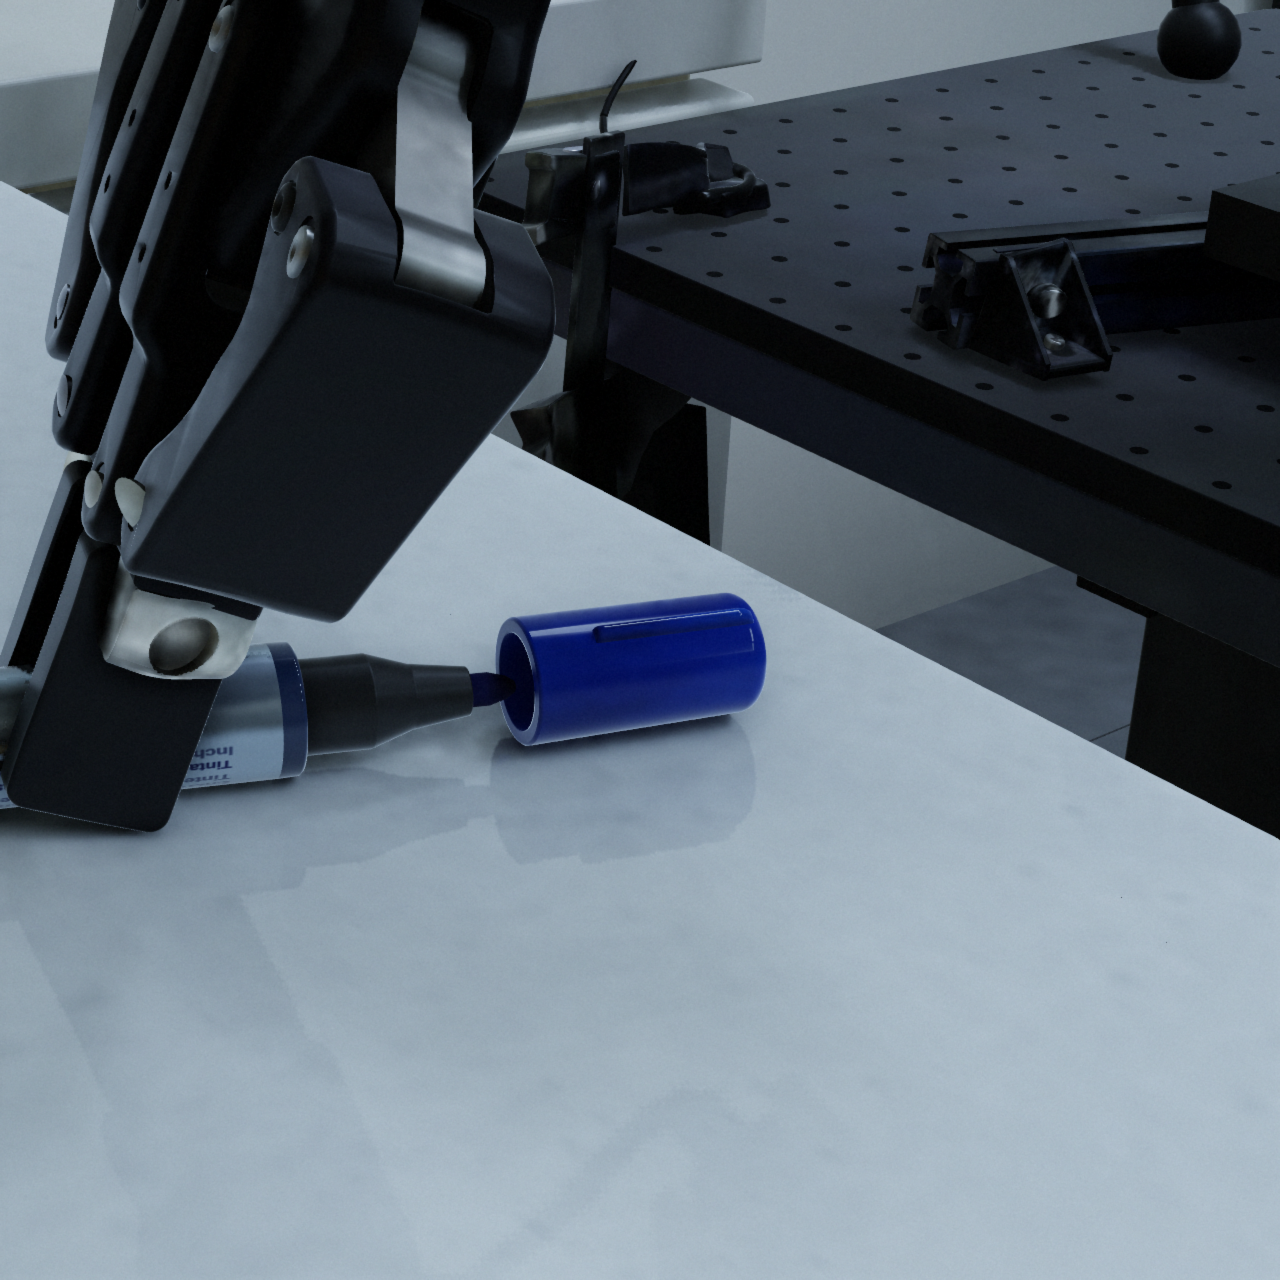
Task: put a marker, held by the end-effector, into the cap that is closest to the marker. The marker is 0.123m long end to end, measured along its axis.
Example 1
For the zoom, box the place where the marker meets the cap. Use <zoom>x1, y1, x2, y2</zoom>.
<zoom>360, 560, 630, 830</zoom>
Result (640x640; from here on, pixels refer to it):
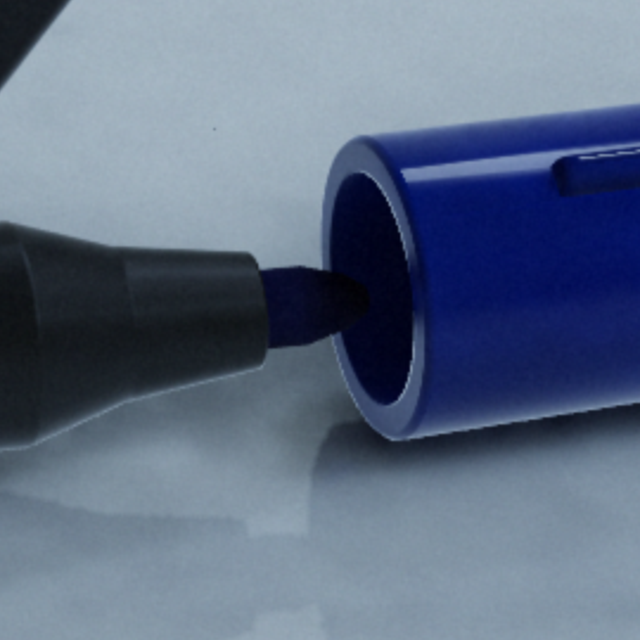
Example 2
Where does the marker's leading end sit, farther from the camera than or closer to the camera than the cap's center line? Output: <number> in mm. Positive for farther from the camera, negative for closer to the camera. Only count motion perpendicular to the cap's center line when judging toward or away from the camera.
0.2
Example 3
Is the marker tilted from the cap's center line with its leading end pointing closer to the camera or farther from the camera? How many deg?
Closer, 4 degrees
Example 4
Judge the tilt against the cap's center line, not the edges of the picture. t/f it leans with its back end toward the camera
false
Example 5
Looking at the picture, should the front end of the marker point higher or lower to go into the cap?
higher
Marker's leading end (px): [370, 298]
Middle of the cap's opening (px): [371, 288]
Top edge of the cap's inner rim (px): [355, 171]
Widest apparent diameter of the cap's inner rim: 234 px
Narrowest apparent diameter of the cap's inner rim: 77 px
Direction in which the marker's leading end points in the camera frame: [0.95, -0.09, 0.31]
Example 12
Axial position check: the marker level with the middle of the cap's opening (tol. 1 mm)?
Yes
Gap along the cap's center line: 0.1 mm
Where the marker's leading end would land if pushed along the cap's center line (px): [371, 298]
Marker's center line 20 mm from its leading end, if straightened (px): [39, 344]
